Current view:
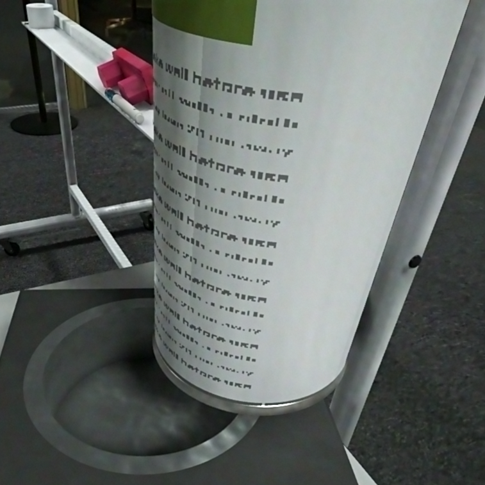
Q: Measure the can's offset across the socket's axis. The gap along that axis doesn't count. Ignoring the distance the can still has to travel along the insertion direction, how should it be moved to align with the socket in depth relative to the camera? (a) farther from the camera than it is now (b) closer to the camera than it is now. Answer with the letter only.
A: b
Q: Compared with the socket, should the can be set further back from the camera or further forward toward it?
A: Further forward
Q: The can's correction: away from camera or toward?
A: Toward the camera.
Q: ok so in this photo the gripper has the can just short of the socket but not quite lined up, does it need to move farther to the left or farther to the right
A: farther to the left
